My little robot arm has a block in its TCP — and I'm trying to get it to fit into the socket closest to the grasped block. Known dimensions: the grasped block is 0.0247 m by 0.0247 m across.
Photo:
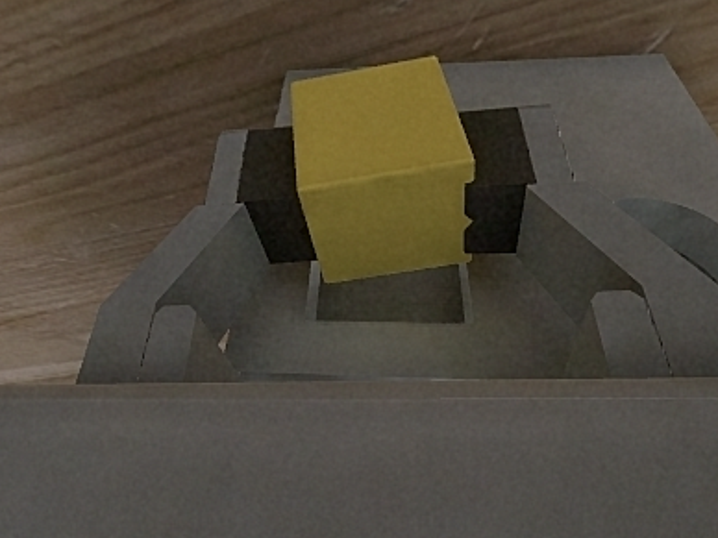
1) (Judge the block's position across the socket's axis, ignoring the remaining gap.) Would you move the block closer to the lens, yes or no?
Yes

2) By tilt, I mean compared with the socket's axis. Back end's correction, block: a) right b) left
a

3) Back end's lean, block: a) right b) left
b

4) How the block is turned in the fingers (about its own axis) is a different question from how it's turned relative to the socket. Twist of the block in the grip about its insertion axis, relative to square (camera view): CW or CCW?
CCW

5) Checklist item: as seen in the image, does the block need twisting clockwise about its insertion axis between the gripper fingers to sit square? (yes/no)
Yes

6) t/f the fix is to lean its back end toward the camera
false

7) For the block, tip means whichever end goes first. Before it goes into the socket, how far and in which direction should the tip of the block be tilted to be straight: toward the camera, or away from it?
5° toward the camera

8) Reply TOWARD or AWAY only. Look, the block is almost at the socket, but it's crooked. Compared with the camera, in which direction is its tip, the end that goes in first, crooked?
AWAY

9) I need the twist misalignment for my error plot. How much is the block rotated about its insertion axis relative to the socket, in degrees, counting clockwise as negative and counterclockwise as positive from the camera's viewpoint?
9°

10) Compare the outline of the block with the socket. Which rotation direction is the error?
Counterclockwise

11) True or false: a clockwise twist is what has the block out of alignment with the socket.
False
